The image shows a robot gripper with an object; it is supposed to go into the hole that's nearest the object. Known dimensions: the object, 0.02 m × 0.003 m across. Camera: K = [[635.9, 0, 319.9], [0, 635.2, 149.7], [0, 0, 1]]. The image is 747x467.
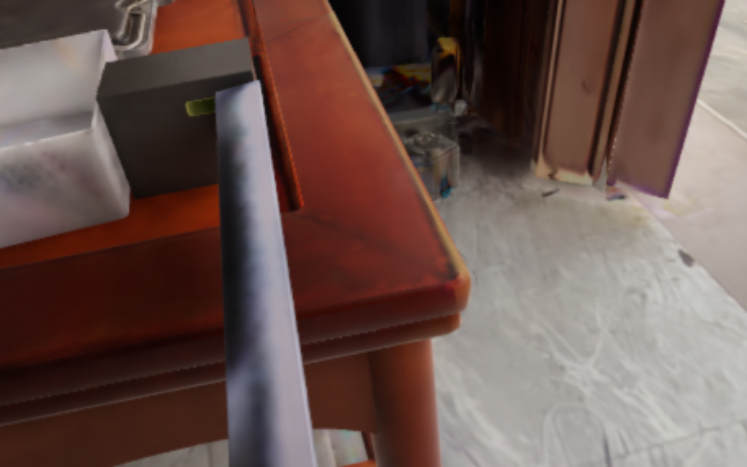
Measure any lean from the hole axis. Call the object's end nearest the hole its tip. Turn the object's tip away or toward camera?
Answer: away
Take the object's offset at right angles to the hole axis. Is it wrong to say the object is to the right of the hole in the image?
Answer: No
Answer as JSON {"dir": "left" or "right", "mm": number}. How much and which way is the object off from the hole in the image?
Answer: {"dir": "right", "mm": 9.6}
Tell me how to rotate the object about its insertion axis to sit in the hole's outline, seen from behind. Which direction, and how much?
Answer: Clockwise, 7.1 degrees
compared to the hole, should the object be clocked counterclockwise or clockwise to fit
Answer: clockwise
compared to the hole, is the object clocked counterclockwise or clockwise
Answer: counterclockwise
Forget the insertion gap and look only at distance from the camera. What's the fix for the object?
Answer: Move it away from the camera.
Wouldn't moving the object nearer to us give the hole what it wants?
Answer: No
